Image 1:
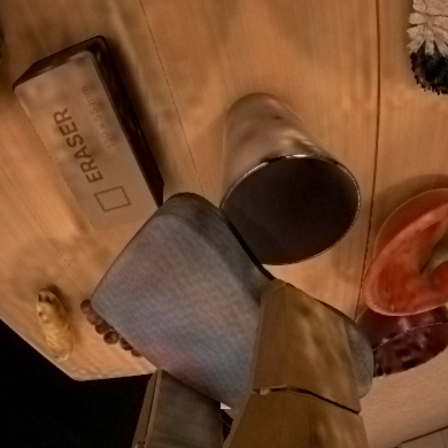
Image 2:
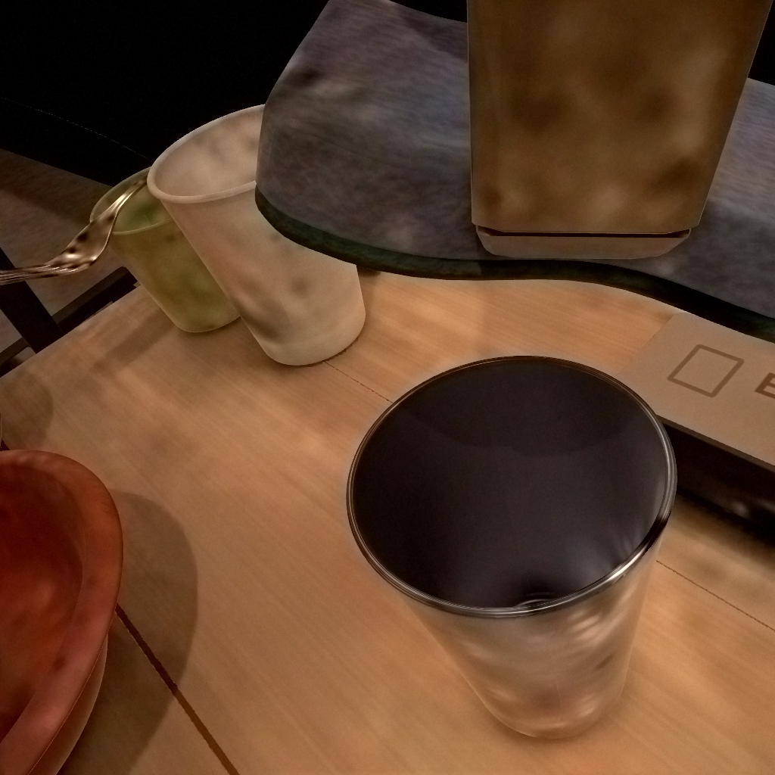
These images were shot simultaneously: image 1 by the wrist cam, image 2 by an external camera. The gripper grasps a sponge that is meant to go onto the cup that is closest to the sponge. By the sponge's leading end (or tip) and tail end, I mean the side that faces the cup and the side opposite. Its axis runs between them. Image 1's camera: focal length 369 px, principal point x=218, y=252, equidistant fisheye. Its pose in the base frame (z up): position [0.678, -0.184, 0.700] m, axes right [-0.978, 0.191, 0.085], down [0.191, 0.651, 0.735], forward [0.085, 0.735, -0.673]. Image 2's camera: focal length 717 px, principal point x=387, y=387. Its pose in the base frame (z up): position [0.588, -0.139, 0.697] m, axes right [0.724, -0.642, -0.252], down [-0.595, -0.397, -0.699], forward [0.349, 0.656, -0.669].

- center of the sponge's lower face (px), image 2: x=553, y=199
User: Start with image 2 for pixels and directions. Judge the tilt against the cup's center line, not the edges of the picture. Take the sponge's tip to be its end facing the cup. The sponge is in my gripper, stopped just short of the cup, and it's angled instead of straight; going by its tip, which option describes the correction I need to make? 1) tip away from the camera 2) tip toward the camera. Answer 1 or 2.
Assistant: 2
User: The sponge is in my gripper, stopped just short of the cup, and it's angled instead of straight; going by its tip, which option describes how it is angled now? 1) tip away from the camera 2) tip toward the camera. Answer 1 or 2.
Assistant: 1
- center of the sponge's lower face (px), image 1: x=241, y=319
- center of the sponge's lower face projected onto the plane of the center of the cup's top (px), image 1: x=229, y=238
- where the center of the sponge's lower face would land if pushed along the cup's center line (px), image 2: x=572, y=370
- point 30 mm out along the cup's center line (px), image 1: x=306, y=262
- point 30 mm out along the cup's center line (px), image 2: x=479, y=371
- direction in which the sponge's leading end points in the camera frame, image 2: [-0.15, 0.68, 0.71]
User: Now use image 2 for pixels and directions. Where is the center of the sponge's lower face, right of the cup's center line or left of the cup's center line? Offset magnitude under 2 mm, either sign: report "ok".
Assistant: right
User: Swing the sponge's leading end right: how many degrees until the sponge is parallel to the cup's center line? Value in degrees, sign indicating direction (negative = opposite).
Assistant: +24
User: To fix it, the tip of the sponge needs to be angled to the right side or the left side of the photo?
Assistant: It needs to be angled to the right side.
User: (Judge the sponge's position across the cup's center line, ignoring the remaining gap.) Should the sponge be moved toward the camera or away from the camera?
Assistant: toward the camera
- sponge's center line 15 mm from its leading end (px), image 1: x=233, y=344
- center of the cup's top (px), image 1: x=292, y=217
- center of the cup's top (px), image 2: x=501, y=465
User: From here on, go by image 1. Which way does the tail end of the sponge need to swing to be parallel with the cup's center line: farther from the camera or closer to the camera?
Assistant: farther
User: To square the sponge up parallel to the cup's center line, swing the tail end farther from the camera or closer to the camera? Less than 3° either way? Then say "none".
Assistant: farther
